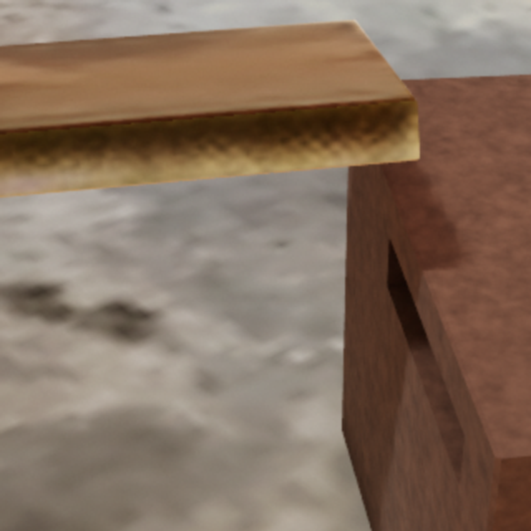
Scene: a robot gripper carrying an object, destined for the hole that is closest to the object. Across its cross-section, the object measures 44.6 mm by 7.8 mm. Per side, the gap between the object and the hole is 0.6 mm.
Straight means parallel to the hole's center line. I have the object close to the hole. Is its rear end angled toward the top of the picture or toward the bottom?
Bottom
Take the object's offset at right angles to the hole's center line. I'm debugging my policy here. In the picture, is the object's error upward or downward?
Upward
